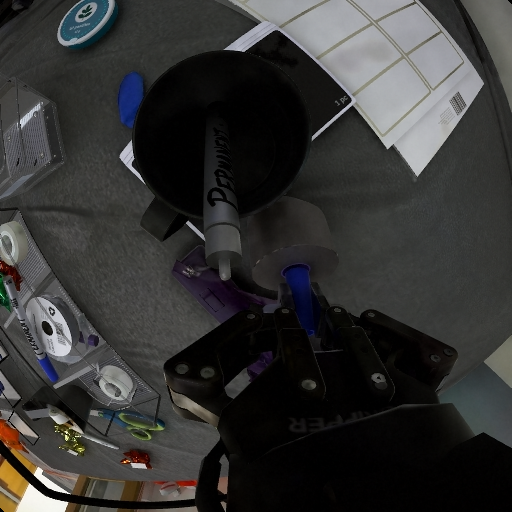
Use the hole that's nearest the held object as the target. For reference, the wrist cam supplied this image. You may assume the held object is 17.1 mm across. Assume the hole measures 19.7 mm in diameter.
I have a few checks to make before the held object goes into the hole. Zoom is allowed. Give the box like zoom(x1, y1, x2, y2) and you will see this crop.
zoom(250, 240, 350, 340)
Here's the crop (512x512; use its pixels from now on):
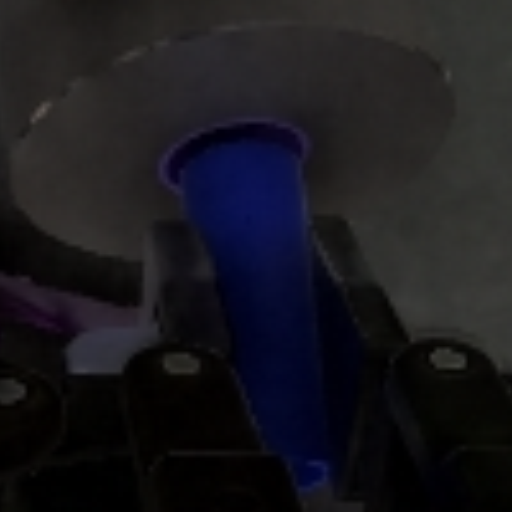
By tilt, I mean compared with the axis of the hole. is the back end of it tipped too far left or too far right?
left
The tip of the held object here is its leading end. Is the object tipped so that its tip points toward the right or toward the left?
Its tip points toward the right.
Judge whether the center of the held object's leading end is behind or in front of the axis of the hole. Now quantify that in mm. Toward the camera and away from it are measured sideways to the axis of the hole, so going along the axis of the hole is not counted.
0.1 mm in front
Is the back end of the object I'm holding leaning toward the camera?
Yes.
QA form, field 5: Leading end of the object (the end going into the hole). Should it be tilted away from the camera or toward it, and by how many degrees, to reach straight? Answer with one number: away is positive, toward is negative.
-4°
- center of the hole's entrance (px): (234, 160)
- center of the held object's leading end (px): (240, 173)
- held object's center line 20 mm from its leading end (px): (254, 300)
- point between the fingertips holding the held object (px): (243, 284)
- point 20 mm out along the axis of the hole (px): (259, 288)
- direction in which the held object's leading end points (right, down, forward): [-0.01, -0.80, 0.60]
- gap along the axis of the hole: 2.3 mm
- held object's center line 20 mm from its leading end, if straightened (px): (265, 303)
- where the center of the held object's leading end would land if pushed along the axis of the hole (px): (237, 159)
